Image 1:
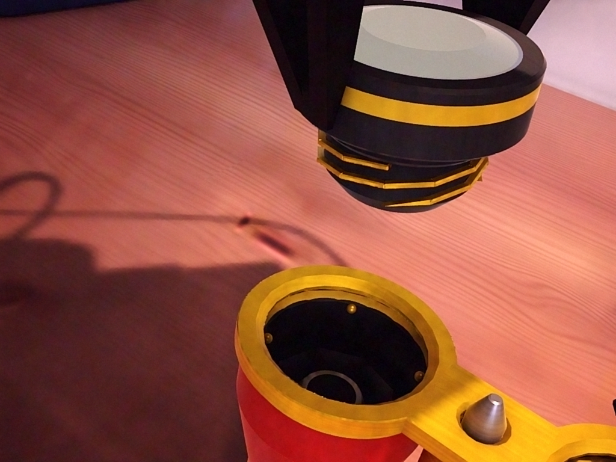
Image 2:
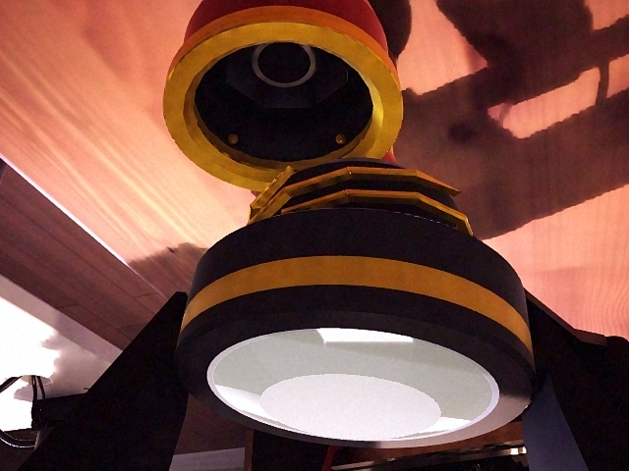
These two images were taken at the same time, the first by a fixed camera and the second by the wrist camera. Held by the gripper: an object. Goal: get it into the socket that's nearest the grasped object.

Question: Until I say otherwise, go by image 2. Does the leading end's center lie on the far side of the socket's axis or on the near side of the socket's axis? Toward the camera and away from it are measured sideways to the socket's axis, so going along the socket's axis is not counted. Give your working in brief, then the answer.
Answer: Image 2: leading end at (360, 208), socket at (283, 122)
Image 1: leading end at (394, 181), socket at (348, 333)
Let g be the gap along the axis, d the offset away from image 2's camera, and s the offset to the right in image 2
s ≈ 15.0 mm
In image 2 it looks 14.9 mm out along the axis: 0.71 g + 0.7 d - 0.05 s = 14.9
In image 1 it looks 37.5 mm out along the axis: 0.76 g - 0.41 d + 0.51 s = 37.5
Solving: g = 33.2 mm, d = -11.3 mm
Final answer: near side
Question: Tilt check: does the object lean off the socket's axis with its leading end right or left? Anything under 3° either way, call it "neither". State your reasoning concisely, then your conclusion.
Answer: Leading end at (360, 208)
30 mm back along its center line: (351, 363)
If it were straight, that would be at (370, 366)
The difference has a component of 19.0 px left
At about 6.58 px/mm, that's 19.0 / 6.58 = 2.9 mm
Its tail end leans asin(2.9 / 30) = 6° that way, so its leading end points right
Final answer: right
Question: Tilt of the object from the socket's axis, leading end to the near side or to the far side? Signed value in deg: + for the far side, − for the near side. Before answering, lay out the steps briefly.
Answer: If it were straight, the object would be seen about 54° from end-on
It's seen about 51° from end-on
Its tail end leans 54 - 51 = 3° to the near side, so its leading end points to the far side
Final answer: 3
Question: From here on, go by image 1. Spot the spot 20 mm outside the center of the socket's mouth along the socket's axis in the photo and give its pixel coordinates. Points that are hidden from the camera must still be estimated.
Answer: (367, 268)
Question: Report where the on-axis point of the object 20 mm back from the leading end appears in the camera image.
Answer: (408, 104)
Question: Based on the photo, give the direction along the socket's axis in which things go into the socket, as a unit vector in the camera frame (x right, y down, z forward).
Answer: [-0.18, 0.82, 0.55]
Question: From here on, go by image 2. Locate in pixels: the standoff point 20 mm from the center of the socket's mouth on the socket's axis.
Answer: (282, 191)
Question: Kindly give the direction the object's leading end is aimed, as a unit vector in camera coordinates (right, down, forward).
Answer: [0.09, -0.81, 0.58]
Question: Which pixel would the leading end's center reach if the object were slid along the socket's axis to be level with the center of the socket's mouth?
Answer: (351, 82)
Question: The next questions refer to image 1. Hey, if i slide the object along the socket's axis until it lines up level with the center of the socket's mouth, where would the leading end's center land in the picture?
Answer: (363, 288)
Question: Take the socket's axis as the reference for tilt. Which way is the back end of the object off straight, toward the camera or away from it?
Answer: Toward the camera, by 3°.
